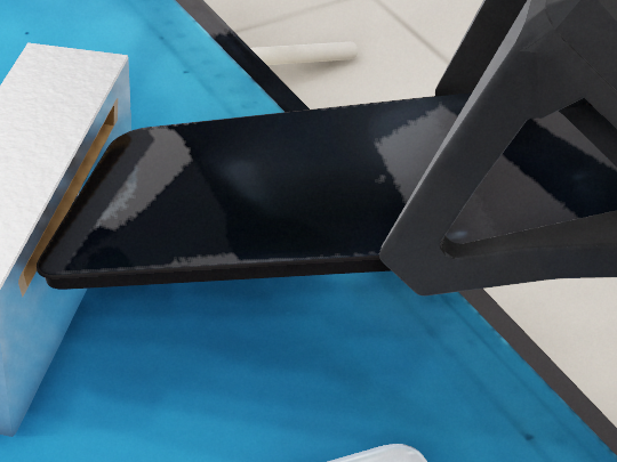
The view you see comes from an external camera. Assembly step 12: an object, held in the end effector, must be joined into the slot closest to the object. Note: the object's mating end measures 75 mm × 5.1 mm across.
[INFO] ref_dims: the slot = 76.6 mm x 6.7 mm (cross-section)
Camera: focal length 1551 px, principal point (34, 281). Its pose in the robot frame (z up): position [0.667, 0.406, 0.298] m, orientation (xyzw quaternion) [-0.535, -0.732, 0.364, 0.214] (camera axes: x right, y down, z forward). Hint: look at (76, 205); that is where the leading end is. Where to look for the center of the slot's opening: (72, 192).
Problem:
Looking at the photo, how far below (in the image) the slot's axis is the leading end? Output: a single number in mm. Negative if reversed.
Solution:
+3.4

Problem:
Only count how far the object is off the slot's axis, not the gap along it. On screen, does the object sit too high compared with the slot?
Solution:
No

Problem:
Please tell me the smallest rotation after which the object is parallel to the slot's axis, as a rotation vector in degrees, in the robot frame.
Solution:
[-16, 0, 0]

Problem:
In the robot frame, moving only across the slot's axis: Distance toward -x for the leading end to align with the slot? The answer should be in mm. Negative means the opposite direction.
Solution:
+1.1

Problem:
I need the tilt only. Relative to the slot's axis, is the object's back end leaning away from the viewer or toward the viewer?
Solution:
toward

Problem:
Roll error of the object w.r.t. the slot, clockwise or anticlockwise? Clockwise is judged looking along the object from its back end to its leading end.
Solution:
clockwise

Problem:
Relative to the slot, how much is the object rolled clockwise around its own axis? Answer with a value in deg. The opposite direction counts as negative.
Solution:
+4

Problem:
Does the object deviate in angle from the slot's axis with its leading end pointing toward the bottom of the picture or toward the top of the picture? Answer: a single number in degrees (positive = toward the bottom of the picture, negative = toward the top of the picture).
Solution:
+12

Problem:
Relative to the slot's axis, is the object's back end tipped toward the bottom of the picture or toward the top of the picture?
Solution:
up

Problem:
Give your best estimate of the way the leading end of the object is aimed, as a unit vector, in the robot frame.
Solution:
[-0.01, -0.96, -0.27]
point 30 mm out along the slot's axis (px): (178, 208)
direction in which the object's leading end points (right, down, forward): [-0.88, 0.04, 0.47]
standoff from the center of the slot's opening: 1.4 mm
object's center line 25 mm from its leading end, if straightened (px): (164, 219)
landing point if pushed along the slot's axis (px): (71, 204)
